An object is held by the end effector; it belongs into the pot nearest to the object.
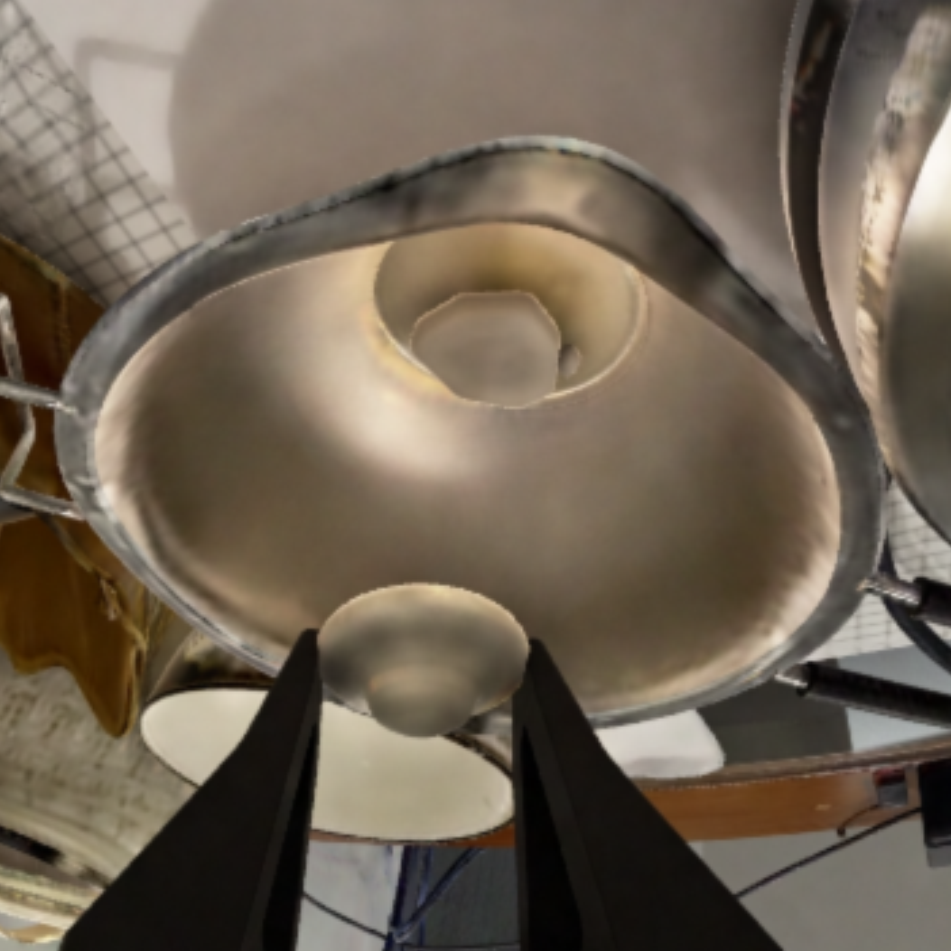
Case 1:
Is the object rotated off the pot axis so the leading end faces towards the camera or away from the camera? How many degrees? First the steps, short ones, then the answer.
If it were straight, the object would be seen about 62° from end-on
It's seen about 55° from end-on
Its back end leans 62 - 55 = 7° towards the camera, so its leading end points away from the camera
=> Away, 7°
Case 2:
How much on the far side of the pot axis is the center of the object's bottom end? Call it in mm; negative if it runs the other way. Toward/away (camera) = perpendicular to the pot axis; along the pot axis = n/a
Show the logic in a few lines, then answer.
Leading end at (422, 642), pot at (465, 556)
Gap along the axis ≈ 3.9 mm
Pushed straight in, it lands at (426, 622)
Its miss has a component of 72.5 px away from the camera
Scale that way ≈ 3.23 px/mm
Offset = 72.5 / 3.23 = 22.4 mm
=> 22.4
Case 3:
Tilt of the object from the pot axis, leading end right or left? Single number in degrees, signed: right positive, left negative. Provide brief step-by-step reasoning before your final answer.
Leading end at (422, 642)
10 mm back along its center line: (421, 691)
If it were straight, that would be at (412, 694)
The difference has a component of 8.9 px right
At about 6.1 px/mm, that's 8.9 / 6.1 = 1.5 mm
Its back end leans asin(1.5 / 10) = 9° that way, so its leading end points left
=> -9
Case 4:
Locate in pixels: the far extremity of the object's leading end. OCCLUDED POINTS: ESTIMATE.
(415, 695)
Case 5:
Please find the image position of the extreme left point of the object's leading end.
(320, 635)
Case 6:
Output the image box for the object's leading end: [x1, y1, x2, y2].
[321, 578, 524, 695]
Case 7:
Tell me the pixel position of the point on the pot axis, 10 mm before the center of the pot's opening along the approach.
(455, 612)
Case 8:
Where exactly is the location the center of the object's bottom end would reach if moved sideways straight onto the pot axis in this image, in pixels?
(461, 577)
